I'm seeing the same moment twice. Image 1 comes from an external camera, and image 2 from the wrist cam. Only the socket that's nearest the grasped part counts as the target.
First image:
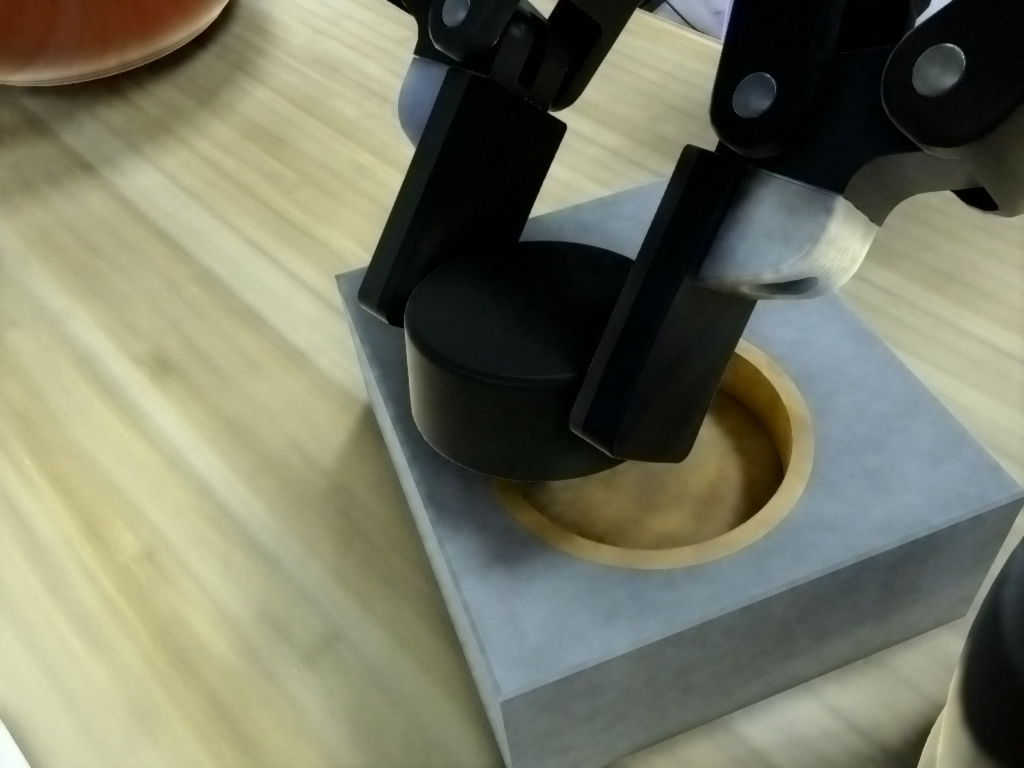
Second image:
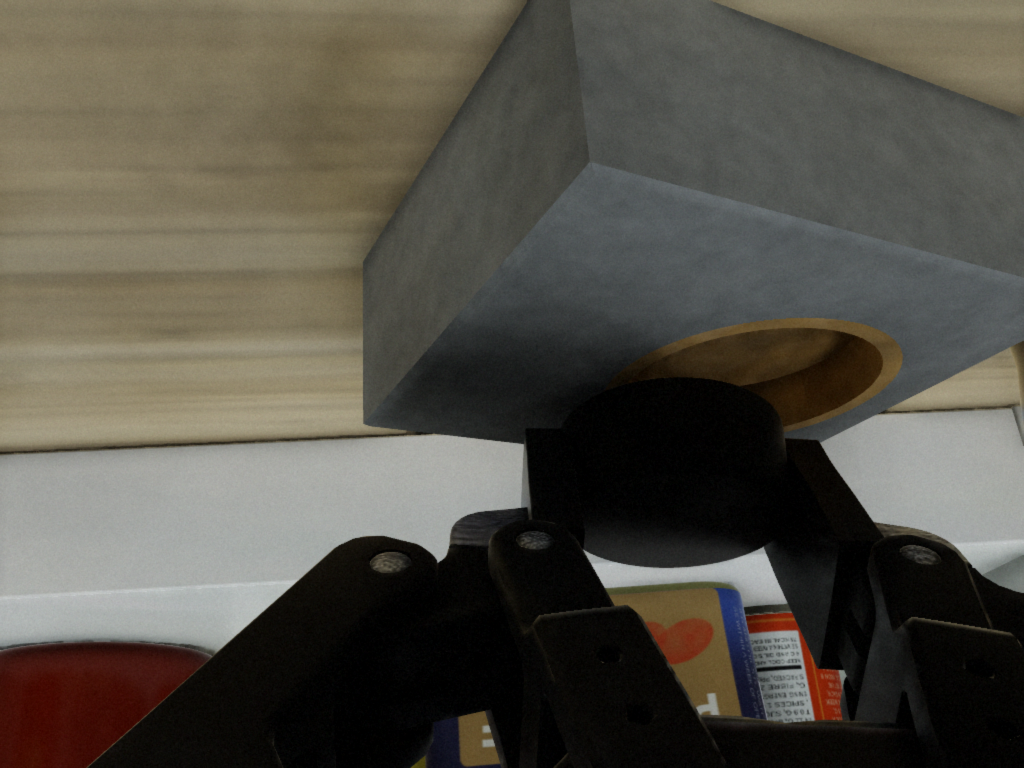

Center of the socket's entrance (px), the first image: (643, 426)
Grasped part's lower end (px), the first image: (540, 395)
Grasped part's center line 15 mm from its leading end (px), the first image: (539, 311)
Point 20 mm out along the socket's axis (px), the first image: (645, 331)
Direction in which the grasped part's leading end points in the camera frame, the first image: [0.03, 0.80, 0.59]
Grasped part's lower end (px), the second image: (668, 438)
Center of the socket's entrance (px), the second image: (748, 388)
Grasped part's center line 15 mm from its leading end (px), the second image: (674, 515)
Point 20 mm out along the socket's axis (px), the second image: (768, 501)
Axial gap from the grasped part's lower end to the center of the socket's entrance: 5.0 mm
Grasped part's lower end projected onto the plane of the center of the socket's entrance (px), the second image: (664, 412)
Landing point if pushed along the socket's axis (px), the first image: (542, 417)
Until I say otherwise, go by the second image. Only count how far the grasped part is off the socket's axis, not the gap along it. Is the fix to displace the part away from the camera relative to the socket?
No
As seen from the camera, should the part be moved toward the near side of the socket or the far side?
near
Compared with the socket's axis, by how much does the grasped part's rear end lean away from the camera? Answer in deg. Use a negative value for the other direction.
-10
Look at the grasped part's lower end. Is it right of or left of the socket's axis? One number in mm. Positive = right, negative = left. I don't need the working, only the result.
-14.7
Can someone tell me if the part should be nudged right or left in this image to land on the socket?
It should be nudged right.
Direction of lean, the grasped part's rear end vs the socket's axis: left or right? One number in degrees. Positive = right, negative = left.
-3
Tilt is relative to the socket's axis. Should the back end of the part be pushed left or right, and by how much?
Right, 3°
